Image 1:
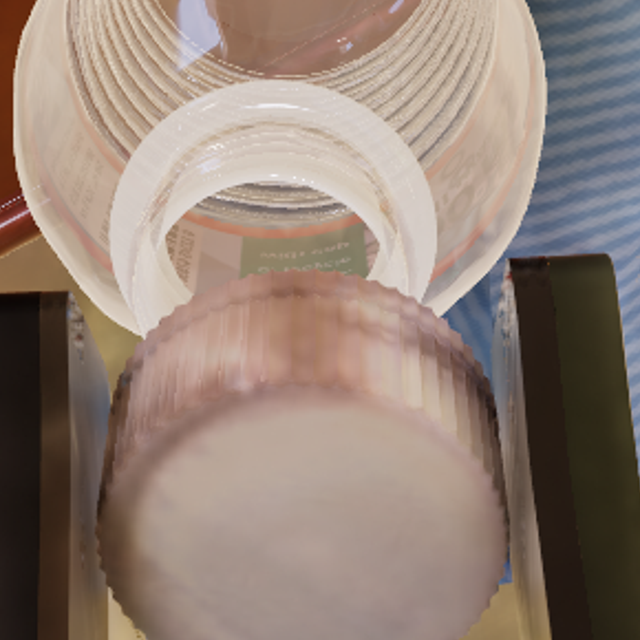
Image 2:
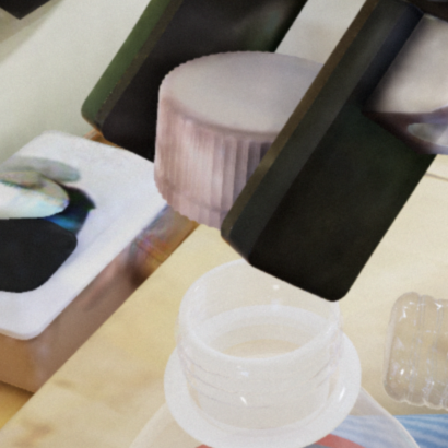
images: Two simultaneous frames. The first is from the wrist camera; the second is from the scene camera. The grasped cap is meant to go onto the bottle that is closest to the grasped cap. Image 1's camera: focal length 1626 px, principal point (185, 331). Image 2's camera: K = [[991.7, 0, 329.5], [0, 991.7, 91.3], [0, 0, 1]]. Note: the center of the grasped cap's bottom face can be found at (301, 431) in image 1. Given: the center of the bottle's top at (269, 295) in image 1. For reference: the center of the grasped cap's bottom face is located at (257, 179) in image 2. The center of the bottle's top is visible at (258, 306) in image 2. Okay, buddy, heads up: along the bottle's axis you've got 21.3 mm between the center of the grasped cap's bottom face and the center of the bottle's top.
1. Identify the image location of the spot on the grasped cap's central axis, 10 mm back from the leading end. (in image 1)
(301, 510)
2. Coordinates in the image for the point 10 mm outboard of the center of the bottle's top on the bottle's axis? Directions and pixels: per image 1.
(267, 340)
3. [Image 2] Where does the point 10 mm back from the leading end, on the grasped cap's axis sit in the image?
(262, 119)
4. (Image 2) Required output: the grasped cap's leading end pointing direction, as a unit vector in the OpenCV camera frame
[-0.10, 0.90, 0.43]
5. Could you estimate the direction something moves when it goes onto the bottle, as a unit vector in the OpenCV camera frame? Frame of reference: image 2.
[0.02, 0.87, 0.50]
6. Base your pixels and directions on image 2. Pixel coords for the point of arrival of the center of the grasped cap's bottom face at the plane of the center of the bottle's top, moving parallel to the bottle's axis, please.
(264, 289)
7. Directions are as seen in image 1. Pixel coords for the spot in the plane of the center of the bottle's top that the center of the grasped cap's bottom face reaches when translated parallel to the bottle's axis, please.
(301, 324)
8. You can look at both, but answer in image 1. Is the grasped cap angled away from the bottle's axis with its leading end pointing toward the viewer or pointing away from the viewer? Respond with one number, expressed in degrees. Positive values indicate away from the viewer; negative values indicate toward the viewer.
-8
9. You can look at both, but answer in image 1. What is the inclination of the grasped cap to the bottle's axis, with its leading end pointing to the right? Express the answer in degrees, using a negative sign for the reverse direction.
0
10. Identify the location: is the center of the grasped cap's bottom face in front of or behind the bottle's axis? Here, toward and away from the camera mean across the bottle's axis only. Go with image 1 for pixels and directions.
Behind
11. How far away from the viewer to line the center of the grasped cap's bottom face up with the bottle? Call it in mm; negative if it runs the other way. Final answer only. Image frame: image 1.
-3
